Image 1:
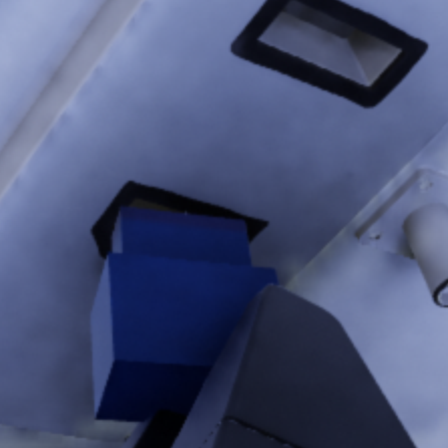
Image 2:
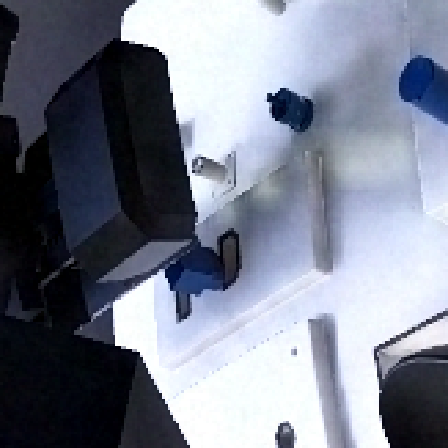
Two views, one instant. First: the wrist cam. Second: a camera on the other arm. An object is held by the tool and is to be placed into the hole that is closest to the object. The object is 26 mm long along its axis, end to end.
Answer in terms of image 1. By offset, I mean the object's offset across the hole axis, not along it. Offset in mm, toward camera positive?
6.1 mm
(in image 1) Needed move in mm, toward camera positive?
-6.1 mm
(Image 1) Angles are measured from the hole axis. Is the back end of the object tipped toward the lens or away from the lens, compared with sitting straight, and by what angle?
Toward the lens, 4°
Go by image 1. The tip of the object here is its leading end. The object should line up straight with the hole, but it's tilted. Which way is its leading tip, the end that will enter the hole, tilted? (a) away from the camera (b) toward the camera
a
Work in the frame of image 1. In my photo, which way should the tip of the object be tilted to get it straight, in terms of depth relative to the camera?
Toward the camera
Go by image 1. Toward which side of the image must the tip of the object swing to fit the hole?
Left
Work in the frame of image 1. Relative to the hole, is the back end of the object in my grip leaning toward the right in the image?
No
